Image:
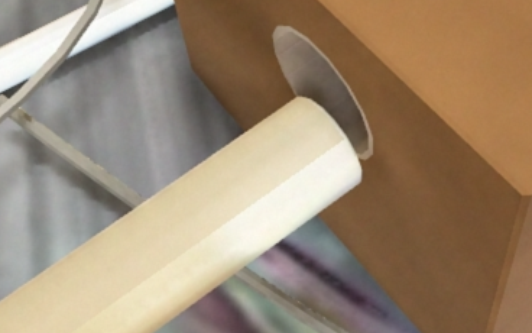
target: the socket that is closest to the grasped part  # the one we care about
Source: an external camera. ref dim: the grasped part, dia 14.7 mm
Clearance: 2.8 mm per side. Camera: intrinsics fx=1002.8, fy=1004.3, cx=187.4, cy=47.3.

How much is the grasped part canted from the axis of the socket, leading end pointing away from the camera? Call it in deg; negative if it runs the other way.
0
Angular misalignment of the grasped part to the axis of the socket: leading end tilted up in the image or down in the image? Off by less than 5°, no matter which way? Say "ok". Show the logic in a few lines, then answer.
Leading end at (330, 138)
30 mm back along its center line: (156, 261)
If it were straight, that would be at (155, 261)
The difference has a component of 0.3 px down in the image
At about 7.52 px/mm, that's 0.3 / 7.52 = 0.0 mm
Its back end leans asin(0.0 / 30) = 0° that way
So: ok
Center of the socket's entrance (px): (321, 92)
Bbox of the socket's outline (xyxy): [277, 31, 368, 154]
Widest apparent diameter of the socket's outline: 147 px
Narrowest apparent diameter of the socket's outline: 45 px
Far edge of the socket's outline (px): (304, 106)
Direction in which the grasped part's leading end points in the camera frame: [0.82, -0.53, 0.23]
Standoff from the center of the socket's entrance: 2.3 mm
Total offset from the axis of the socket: 6.1 mm
